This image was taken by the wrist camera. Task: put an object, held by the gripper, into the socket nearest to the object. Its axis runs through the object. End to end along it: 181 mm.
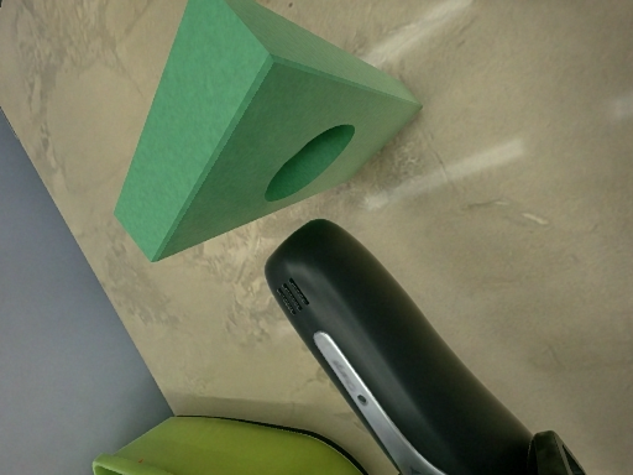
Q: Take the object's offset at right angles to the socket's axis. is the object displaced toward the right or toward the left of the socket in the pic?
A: toward the left

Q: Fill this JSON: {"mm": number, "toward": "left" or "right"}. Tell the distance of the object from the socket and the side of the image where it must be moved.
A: {"mm": 19.1, "toward": "right"}

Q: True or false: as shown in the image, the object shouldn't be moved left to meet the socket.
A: True

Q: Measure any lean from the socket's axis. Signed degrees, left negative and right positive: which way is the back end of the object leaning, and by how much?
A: +2°

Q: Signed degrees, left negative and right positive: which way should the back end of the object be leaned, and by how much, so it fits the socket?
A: -2°

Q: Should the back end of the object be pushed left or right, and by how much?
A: Left, 2°

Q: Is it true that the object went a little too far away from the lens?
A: Yes

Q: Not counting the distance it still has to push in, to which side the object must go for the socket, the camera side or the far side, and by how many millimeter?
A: To the camera side, 7.0 mm.

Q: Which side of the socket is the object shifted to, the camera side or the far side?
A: The far side, 7.0 mm.
